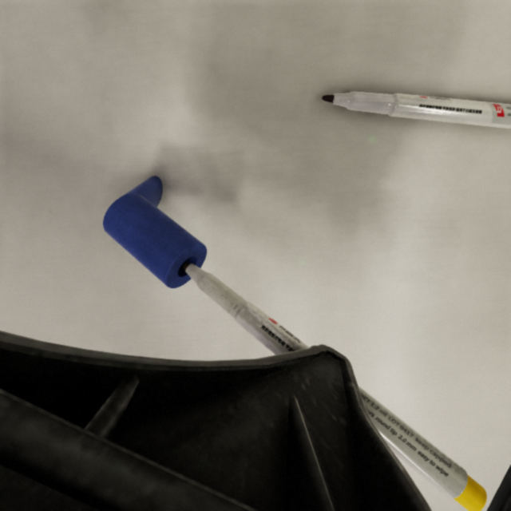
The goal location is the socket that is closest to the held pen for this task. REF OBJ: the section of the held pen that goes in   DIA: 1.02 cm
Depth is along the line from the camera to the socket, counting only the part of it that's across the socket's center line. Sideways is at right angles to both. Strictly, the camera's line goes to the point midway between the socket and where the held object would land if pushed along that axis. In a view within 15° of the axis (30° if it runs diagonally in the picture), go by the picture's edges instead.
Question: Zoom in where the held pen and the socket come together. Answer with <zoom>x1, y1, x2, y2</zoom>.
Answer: <zoom>160, 220, 270, 330</zoom>
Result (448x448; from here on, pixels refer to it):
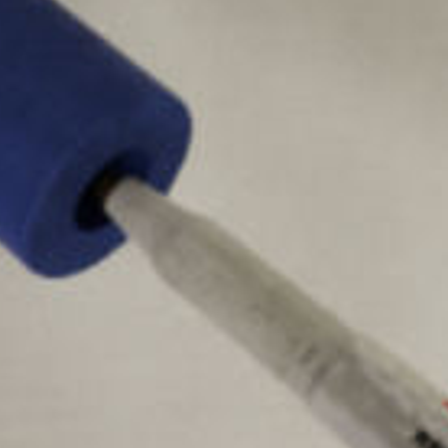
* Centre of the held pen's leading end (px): (101, 179)
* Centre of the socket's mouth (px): (113, 189)
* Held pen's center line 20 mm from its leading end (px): (247, 298)
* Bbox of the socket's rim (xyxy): [73, 146, 152, 232]
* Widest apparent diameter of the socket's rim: 106 px
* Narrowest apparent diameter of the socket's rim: 46 px
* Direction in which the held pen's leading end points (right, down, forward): [-0.78, -0.58, 0.22]
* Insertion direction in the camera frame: [-0.76, -0.57, 0.30]
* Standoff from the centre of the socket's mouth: 1.0 mm
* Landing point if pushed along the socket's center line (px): (95, 174)
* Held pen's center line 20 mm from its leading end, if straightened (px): (242, 297)

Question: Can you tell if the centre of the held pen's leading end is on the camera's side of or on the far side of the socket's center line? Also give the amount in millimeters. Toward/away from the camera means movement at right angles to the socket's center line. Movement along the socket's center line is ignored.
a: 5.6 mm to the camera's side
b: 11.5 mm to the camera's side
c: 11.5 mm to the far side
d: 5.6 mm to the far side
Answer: a

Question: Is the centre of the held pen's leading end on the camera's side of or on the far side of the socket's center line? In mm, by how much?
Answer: 5.6 mm to the camera's side

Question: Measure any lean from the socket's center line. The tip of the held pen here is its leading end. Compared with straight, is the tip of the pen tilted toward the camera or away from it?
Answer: The tip is tilted 5° toward the camera.

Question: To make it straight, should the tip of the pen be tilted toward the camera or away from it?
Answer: The tip should be tilted 5° away from the camera.
